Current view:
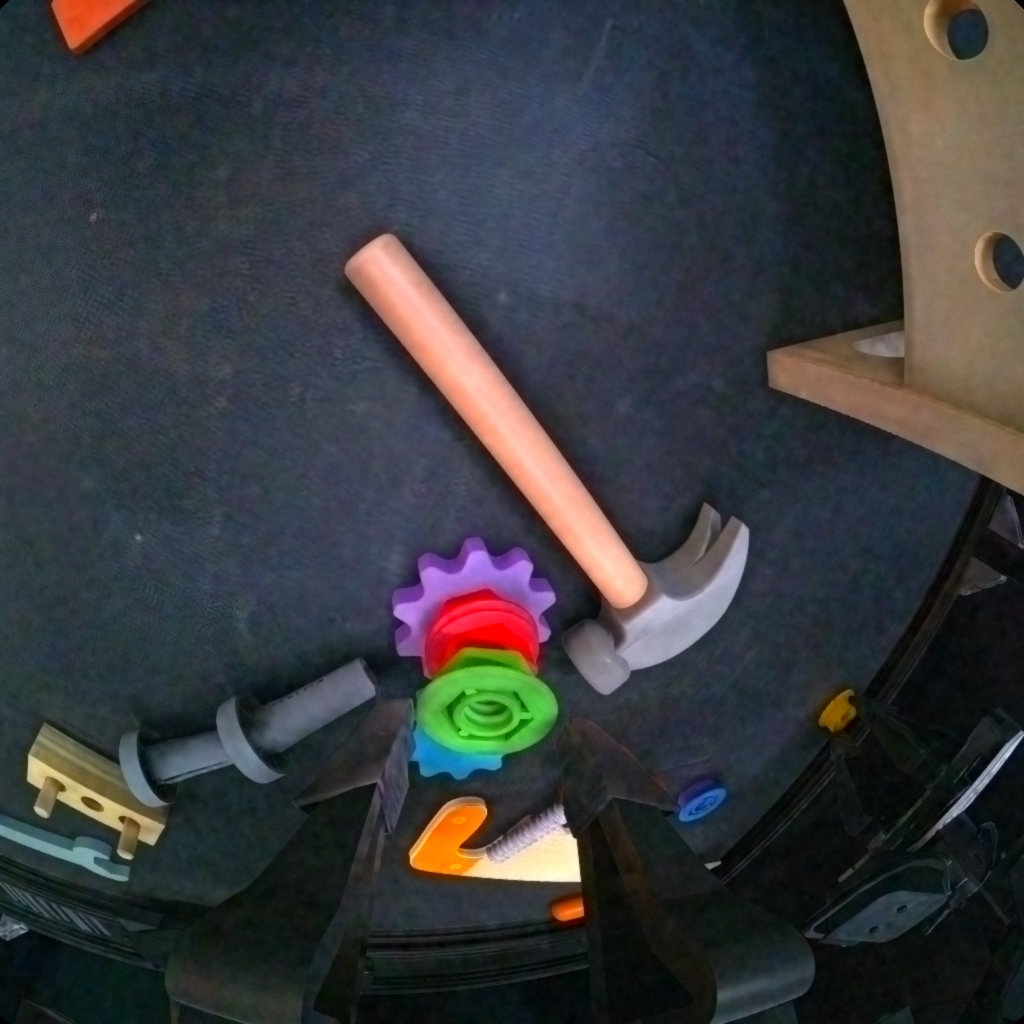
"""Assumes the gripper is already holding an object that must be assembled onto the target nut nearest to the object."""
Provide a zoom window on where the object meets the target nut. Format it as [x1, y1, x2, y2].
[390, 570, 620, 800]
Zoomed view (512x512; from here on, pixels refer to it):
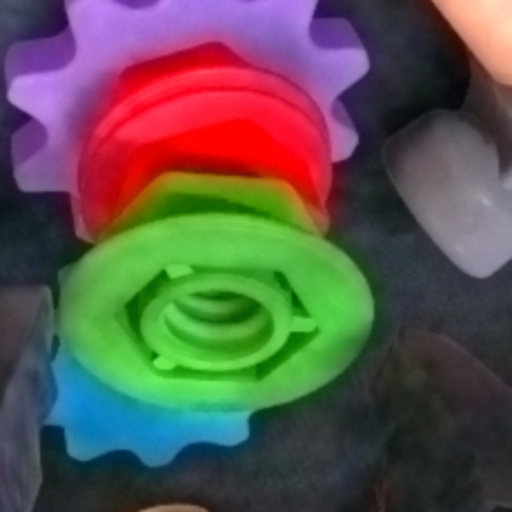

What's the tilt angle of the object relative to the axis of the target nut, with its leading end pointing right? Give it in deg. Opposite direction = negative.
+12

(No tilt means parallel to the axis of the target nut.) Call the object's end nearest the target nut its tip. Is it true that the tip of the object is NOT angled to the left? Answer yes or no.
yes
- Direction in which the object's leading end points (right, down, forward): [-0.04, -0.46, 0.88]
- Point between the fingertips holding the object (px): (217, 302)

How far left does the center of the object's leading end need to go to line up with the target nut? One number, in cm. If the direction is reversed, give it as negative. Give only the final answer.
-0.11

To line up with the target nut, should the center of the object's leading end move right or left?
Right
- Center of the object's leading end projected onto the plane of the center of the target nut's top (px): (205, 215)
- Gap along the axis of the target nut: 0.56 cm

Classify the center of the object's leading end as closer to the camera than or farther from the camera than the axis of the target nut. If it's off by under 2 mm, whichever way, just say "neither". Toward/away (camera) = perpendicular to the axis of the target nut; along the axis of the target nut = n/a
Closer

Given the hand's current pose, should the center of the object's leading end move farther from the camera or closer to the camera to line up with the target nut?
Farther
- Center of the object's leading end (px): (214, 247)
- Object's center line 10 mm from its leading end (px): (215, 311)
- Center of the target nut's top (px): (226, 253)
